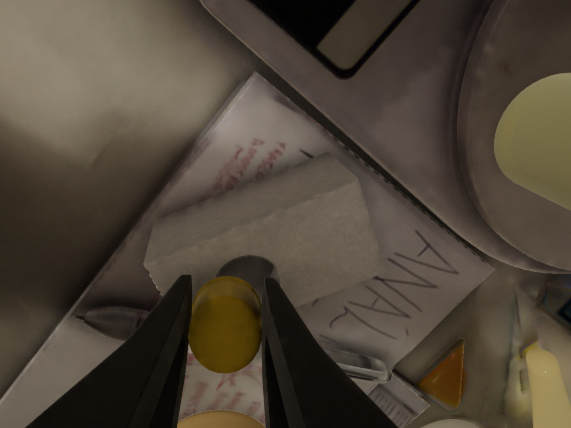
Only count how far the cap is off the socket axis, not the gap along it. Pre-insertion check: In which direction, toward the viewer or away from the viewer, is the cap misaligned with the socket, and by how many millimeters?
Toward the viewer, 1.8 mm
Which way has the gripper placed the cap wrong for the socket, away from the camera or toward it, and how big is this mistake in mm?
Toward the camera, 1.8 mm.
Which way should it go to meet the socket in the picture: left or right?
Right
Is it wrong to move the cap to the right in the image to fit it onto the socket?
No
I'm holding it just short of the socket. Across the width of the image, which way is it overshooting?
To the left.
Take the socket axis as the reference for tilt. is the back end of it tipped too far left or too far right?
left
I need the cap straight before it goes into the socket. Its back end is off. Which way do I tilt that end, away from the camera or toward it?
Away from the camera.
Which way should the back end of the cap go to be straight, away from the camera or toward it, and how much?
Away from the camera, 25 degrees.
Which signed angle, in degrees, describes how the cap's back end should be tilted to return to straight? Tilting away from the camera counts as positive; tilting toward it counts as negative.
+25°
